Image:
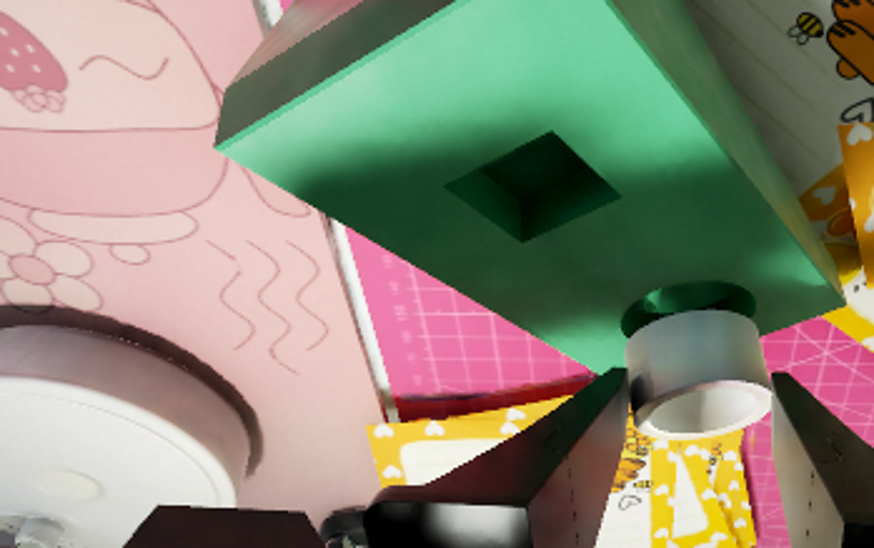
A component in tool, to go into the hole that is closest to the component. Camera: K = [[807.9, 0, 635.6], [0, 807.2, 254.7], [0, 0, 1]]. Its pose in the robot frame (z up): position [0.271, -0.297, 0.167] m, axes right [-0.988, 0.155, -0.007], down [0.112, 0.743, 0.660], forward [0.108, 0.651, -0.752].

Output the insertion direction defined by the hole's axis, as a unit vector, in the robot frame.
[0.09, -0.29, -0.95]
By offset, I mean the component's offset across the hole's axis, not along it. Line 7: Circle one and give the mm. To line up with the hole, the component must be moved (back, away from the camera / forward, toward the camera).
Forward, toward the camera, 3 mm
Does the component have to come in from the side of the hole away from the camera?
Yes
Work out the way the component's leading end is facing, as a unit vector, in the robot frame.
[0.09, -0.27, -0.96]
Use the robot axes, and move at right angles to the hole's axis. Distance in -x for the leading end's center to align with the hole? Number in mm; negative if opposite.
1
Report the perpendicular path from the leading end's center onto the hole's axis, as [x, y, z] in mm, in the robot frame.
[-0.7, -3.2, 0.9]
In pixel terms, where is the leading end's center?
[691, 344]
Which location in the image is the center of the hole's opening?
[688, 317]
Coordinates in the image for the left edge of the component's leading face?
[624, 356]
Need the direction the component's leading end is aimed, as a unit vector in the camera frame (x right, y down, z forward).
[-0.13, -0.82, 0.55]
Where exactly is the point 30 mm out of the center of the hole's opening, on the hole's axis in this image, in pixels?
[709, 428]
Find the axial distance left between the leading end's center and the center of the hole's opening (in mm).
6 mm
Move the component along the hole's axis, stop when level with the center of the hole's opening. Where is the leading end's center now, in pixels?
[687, 323]
